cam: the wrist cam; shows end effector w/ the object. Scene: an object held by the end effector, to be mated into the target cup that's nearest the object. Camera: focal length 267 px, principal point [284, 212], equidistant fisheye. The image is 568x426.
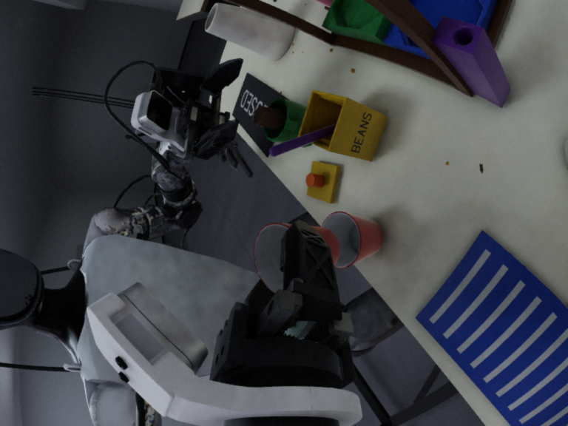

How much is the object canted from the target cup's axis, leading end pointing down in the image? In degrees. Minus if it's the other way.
-7
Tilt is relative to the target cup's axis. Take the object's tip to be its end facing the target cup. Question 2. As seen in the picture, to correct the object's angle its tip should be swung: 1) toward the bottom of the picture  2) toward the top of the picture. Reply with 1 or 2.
1
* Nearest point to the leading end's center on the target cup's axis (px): [312, 242]
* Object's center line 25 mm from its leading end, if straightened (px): [298, 250]
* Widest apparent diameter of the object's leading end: 43 px
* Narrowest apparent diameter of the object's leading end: 34 px
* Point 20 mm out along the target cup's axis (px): [323, 241]
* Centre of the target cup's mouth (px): [338, 240]
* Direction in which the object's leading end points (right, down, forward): [0.69, -0.09, 0.71]
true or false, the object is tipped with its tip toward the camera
false
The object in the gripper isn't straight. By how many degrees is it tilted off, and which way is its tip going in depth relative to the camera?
10°, tip away from the camera
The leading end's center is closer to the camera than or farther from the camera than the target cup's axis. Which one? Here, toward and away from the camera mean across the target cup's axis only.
Closer
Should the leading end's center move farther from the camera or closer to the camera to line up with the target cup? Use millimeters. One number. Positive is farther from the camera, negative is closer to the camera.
+11.4
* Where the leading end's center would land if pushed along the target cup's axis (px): [348, 245]
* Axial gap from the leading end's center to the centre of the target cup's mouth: 33.1 mm
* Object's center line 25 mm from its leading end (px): [302, 254]
